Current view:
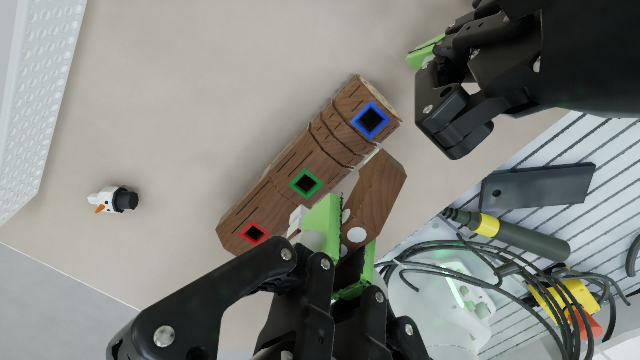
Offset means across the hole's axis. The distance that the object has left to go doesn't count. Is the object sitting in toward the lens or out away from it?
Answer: out
